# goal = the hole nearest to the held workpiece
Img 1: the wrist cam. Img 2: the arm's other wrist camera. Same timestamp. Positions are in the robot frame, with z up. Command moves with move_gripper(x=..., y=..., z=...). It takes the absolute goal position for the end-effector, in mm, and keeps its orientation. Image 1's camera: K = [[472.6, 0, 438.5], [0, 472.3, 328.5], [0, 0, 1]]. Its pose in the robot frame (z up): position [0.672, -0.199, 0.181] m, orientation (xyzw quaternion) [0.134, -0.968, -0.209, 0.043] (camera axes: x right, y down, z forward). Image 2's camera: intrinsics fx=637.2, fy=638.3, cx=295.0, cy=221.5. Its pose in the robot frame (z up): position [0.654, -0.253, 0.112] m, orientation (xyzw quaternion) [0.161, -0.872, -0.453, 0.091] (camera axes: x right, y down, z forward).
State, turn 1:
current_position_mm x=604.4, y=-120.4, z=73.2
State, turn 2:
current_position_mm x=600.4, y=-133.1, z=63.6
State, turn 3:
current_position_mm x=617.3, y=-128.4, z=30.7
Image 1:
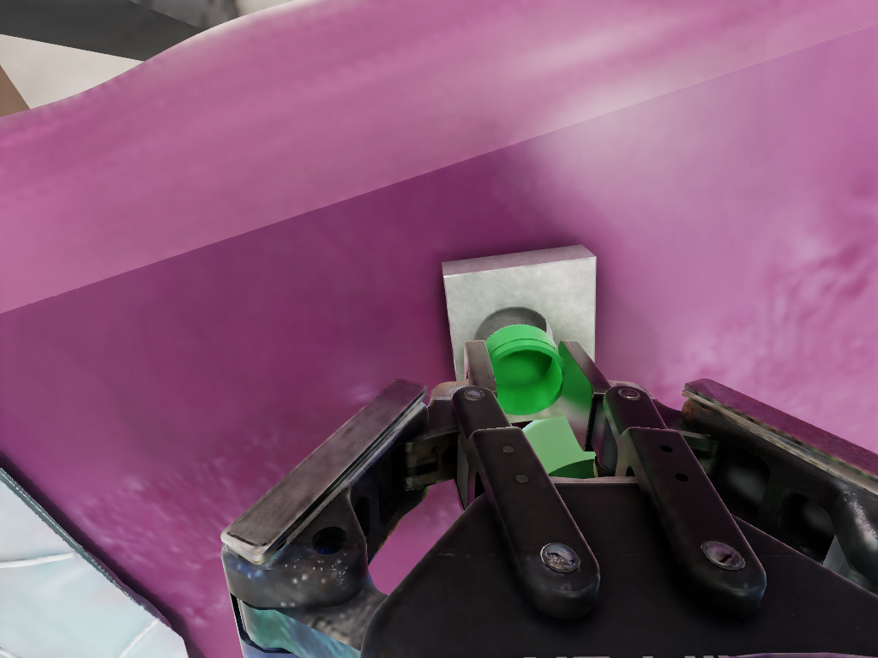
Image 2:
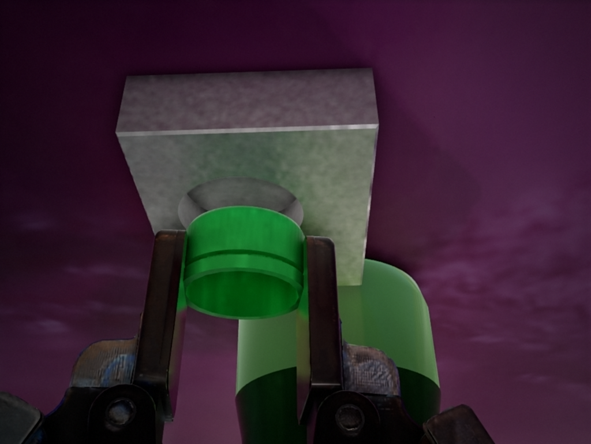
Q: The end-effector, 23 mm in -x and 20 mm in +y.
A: move_gripper(x=594.3, y=-108.4, z=30.7)
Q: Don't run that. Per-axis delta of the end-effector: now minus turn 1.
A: x=12.9, y=-8.0, z=-42.5
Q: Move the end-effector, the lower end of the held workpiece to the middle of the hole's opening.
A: move_gripper(x=619.7, y=-131.9, z=28.2)
